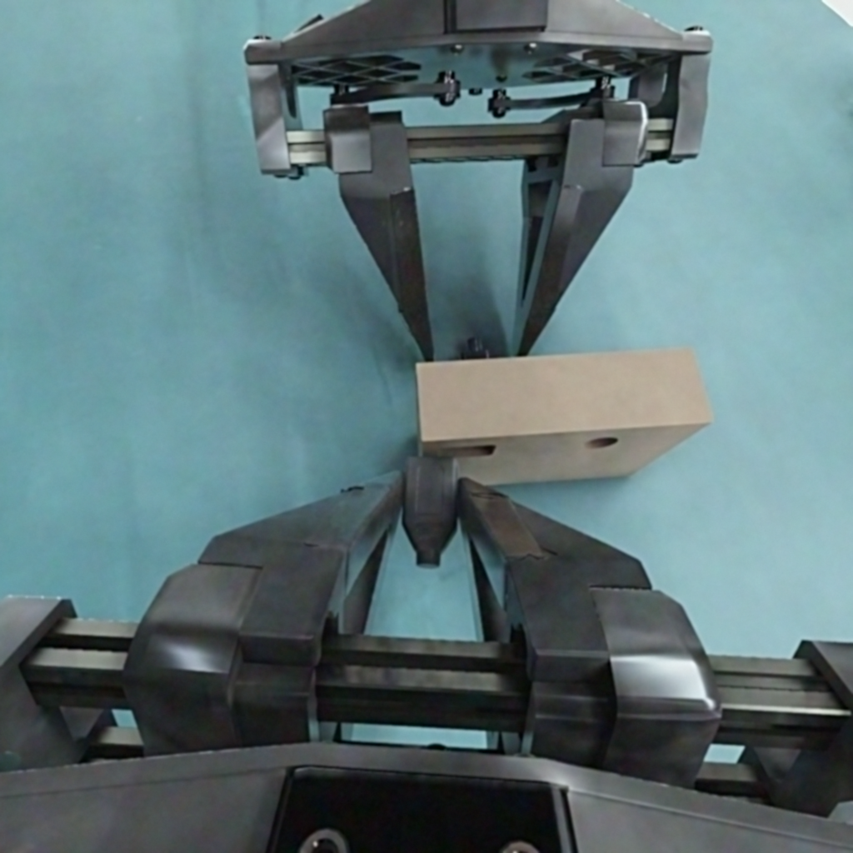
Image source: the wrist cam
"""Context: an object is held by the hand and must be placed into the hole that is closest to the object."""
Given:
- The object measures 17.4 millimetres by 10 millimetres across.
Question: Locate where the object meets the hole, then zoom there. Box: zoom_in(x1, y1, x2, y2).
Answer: zoom_in(300, 380, 520, 600)
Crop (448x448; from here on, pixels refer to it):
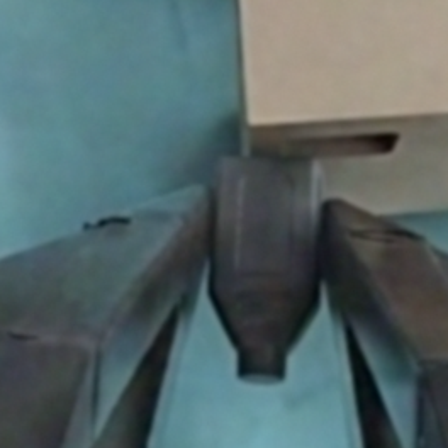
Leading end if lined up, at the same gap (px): (339, 154)
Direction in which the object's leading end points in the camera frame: [0.05, -0.89, 0.46]
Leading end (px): (270, 165)
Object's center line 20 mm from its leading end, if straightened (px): (280, 286)
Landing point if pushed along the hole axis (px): (270, 158)
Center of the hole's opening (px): (338, 147)

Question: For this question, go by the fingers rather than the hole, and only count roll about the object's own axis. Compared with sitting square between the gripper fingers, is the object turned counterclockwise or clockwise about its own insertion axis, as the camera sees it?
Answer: Counterclockwise

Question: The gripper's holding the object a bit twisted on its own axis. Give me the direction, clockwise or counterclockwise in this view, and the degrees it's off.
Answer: Counterclockwise, 6°
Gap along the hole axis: 1 mm
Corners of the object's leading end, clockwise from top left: (215, 153), (322, 153), (324, 177), (222, 176)

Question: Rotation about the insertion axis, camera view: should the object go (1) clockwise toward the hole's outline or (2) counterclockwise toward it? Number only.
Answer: 1

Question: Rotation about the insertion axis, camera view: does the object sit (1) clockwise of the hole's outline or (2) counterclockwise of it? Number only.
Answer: 2

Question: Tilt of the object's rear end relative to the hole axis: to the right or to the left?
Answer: Left

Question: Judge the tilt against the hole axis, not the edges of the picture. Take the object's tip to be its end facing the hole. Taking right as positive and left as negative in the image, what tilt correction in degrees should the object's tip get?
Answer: -6°

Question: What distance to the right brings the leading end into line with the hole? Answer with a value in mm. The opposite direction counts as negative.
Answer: +11

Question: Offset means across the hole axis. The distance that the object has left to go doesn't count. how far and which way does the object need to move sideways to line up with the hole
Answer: 11 mm right

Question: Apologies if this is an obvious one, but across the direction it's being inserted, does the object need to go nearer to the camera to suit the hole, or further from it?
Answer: nearer

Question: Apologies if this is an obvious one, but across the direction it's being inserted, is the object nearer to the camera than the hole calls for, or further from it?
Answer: further

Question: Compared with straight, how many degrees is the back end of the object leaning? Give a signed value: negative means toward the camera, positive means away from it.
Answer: -7°

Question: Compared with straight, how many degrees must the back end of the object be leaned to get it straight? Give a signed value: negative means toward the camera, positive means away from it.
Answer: +7°
